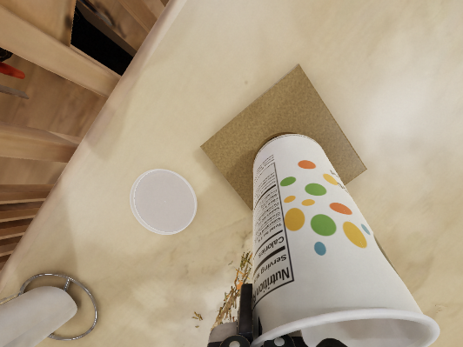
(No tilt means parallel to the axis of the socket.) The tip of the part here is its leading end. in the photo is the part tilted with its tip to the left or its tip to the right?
left
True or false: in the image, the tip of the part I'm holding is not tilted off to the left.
False
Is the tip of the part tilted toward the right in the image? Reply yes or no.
no
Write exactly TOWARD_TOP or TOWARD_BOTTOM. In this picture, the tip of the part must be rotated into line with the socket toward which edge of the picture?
TOWARD_BOTTOM
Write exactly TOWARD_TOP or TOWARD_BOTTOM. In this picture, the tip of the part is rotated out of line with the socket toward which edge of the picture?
TOWARD_TOP
